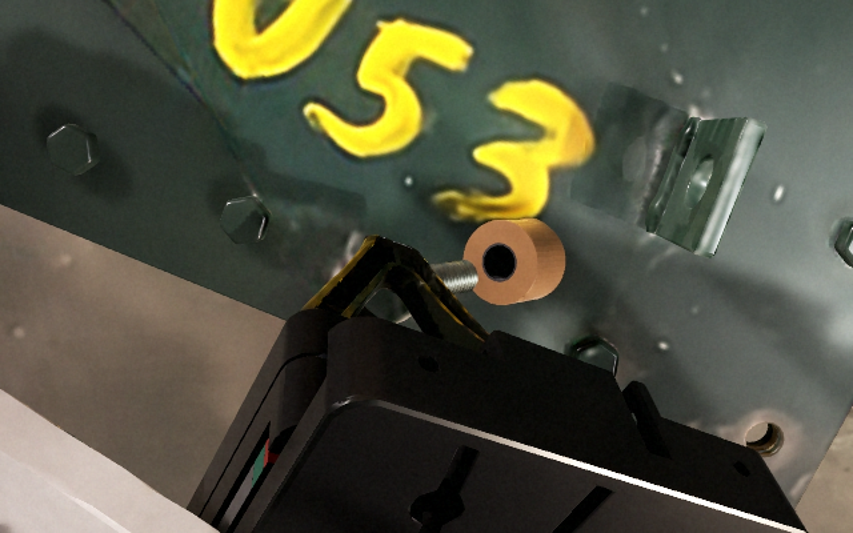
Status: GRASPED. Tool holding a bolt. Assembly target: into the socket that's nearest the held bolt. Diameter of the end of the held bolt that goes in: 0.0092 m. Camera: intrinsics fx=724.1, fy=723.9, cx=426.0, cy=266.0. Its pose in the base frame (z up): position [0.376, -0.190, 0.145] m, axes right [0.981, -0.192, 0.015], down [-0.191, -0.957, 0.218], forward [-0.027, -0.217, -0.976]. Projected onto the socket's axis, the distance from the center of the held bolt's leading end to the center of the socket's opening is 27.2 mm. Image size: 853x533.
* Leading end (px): (465, 275)
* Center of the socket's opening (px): (499, 262)
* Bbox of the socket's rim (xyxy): [483, 245, 514, 279]
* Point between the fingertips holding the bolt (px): (374, 279)
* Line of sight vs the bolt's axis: 36°
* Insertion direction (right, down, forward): [0.55, -0.04, 0.83]
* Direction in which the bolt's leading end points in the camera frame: [0.62, -0.09, 0.78]
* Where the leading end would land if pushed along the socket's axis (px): (509, 271)

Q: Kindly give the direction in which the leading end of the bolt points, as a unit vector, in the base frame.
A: [0.60, -0.20, -0.77]

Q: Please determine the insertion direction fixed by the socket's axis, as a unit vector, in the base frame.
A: [0.53, -0.25, -0.81]

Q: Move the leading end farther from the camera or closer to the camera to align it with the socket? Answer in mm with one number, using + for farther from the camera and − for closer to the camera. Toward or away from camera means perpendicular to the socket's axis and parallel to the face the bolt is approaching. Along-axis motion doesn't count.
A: 3

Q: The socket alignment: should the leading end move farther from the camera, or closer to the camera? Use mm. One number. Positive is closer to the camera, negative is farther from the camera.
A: -3

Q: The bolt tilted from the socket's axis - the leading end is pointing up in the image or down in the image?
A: Up

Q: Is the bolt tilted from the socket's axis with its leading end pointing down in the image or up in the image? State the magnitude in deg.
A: 3° up

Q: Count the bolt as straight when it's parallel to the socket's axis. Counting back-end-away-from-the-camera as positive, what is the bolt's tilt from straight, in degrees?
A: 5 degrees

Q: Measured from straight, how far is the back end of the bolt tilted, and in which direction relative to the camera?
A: 5°, away from the camera
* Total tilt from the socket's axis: 6°
